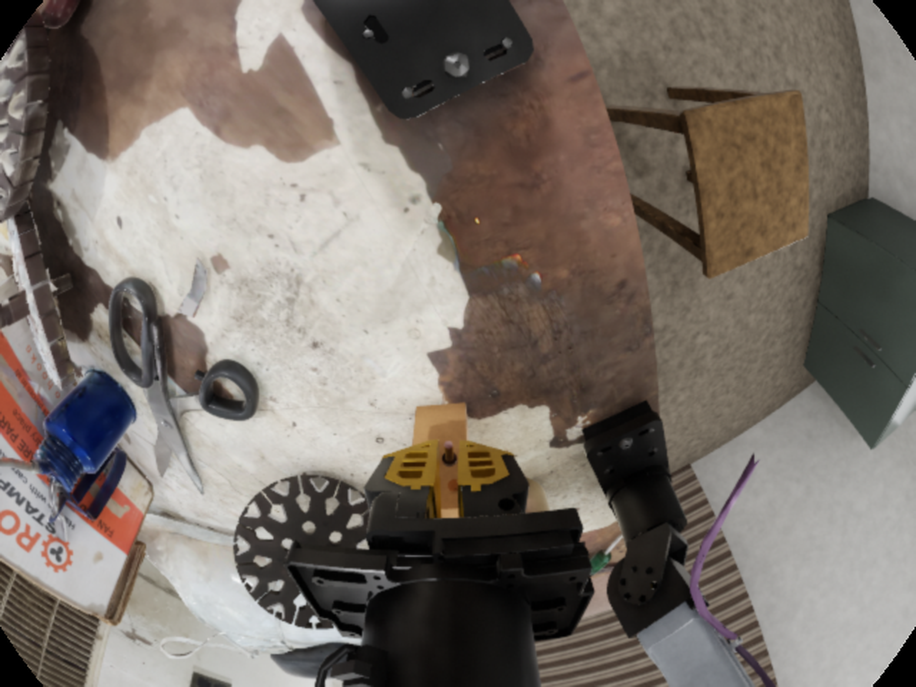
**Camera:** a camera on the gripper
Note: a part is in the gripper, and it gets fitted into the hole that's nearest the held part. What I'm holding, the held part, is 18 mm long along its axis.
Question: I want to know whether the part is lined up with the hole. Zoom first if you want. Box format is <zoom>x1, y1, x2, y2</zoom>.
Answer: <zoom>350, 400, 500, 550</zoom>
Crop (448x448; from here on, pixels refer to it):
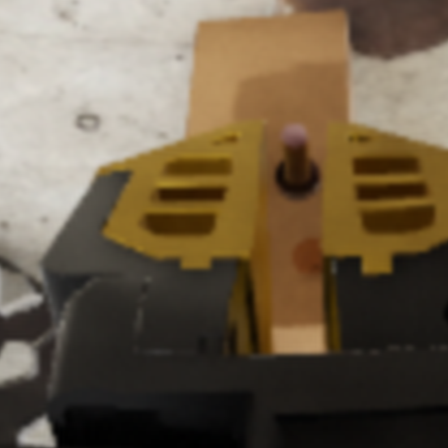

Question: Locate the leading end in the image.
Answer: (297, 181)

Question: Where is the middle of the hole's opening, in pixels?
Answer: (313, 255)

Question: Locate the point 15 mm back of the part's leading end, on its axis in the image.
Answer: (294, 144)

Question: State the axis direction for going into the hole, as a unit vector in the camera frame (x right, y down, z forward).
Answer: [0.10, 0.80, 0.59]

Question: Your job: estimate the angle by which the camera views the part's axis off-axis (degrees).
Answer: 26 deg

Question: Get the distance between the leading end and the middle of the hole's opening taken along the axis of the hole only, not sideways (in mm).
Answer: 30.5 mm

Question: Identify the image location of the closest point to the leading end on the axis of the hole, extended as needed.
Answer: (296, 170)

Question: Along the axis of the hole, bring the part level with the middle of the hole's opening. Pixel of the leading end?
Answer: (315, 266)

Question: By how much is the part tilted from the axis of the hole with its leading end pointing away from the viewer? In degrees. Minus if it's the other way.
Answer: 11

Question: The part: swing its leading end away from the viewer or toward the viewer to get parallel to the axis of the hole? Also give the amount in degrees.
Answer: Toward, 11 deg
